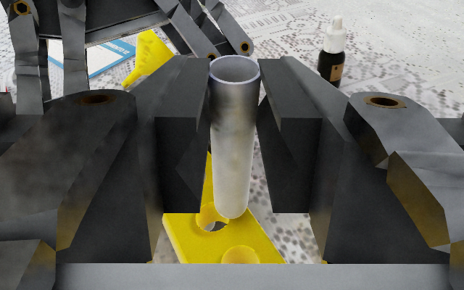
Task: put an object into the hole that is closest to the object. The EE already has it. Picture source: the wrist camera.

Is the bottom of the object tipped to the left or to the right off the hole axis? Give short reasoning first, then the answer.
Bottom at (230, 208)
50 mm back along its center line: (232, 130)
If it were straight, that would be at (220, 131)
The difference has a component of 12.7 px to the right
At about 2.73 px/mm, that's 12.7 / 2.73 = 4.7 mm
Its upper end leans asin(4.7 / 50) = 5° that way, so its bottom points to the left
Final answer: left

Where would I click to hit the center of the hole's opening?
(212, 216)

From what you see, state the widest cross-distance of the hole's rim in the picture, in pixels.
33 px

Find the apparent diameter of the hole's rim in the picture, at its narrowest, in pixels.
28 px

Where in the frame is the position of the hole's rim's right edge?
(229, 213)

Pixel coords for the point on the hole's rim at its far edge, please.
(210, 202)

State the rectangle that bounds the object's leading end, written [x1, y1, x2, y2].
[216, 197, 244, 220]

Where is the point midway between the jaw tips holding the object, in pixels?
(233, 91)

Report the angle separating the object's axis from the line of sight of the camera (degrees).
34 deg

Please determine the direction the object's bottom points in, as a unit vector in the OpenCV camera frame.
[-0.02, 0.71, 0.71]

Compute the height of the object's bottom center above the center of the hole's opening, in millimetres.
4.2 mm

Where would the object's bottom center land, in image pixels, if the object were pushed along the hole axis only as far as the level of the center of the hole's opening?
(231, 213)

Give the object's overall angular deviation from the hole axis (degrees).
5 deg
